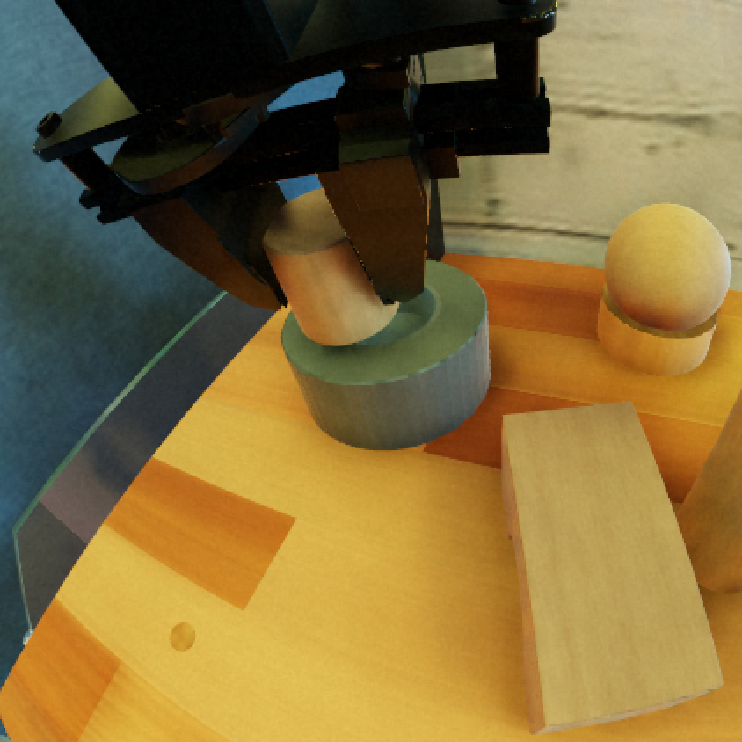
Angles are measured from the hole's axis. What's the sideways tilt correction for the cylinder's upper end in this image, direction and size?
Right, 3°
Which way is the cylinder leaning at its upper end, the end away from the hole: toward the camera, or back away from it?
Toward the camera
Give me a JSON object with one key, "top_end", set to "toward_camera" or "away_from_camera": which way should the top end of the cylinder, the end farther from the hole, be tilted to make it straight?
{"top_end": "away_from_camera"}
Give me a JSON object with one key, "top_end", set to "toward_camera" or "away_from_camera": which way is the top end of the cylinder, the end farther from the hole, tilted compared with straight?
{"top_end": "toward_camera"}
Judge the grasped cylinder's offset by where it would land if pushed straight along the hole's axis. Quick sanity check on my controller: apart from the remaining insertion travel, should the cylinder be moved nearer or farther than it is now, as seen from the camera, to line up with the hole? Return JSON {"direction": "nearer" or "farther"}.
{"direction": "farther"}
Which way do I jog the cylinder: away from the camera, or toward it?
away
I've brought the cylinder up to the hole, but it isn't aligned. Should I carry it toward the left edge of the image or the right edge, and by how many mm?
The right edge, 9 mm
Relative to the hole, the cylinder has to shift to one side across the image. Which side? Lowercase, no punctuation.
right
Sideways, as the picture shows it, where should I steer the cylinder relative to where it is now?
Further right
